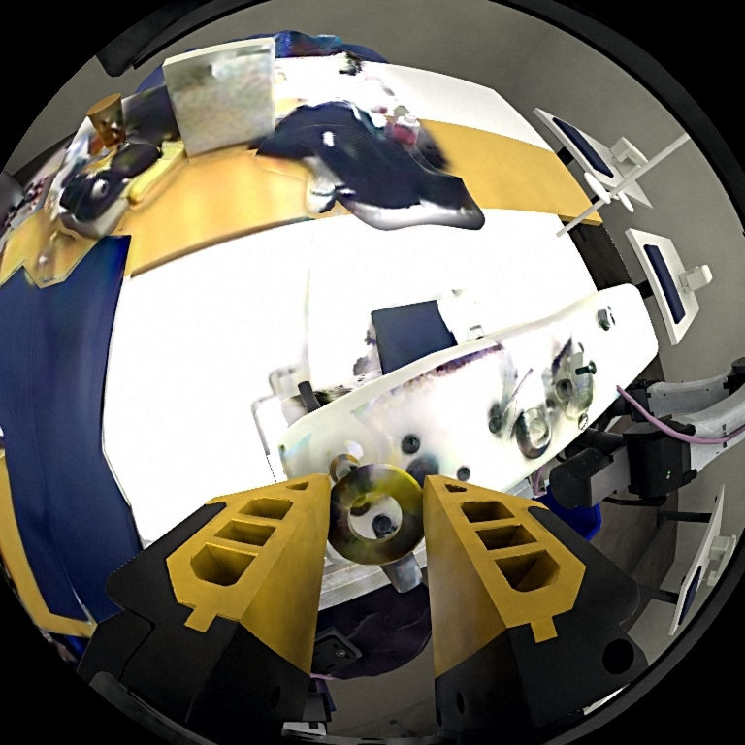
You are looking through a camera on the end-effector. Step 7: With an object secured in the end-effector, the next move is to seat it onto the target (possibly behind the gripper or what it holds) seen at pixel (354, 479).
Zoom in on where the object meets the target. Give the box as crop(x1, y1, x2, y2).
crop(300, 440, 460, 600)
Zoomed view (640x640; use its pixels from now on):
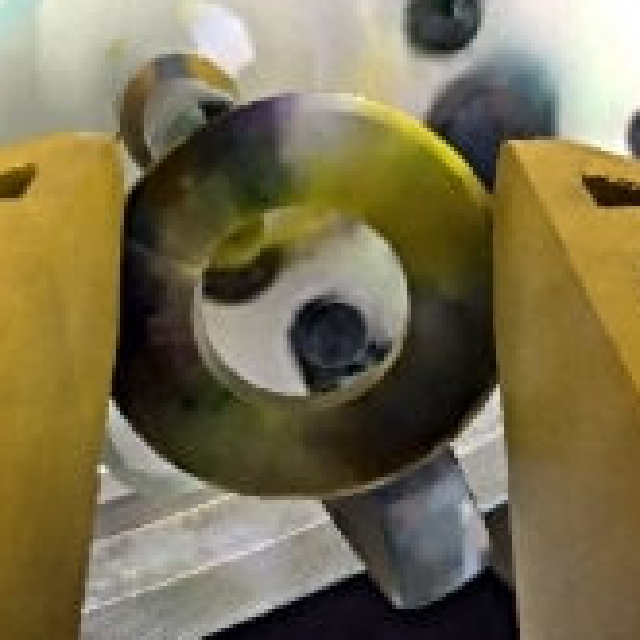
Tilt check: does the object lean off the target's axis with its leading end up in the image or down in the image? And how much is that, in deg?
Down, 3°
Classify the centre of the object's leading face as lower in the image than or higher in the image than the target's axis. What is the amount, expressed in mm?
Lower, 10.1 mm
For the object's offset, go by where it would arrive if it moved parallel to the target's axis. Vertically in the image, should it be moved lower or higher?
Higher
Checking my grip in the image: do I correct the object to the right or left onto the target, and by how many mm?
Left, 3.7 mm
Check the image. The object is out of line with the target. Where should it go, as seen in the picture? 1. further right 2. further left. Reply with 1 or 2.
2
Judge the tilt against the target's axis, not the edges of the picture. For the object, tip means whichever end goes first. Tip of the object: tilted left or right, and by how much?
Right by 16°
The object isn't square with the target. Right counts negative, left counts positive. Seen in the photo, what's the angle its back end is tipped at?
16°
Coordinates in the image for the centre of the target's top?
(220, 156)
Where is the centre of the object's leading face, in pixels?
(299, 295)
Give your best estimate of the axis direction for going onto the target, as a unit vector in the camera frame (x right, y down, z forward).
[-0.24, 0.20, 0.95]
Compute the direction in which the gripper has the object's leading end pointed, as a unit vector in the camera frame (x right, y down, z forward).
[0.03, 0.26, 0.97]
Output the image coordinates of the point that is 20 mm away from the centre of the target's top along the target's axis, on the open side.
(266, 194)
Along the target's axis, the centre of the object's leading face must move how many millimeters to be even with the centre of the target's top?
Can't tell exactly when looking along the axis: roughly 13 to 25 mm. A look from the side would settle it.
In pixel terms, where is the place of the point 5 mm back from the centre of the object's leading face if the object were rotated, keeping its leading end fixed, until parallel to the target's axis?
(314, 311)
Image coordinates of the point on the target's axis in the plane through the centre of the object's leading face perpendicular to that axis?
(256, 186)
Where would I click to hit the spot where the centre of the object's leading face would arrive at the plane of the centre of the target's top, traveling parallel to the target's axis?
(258, 252)
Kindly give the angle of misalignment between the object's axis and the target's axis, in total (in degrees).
16°
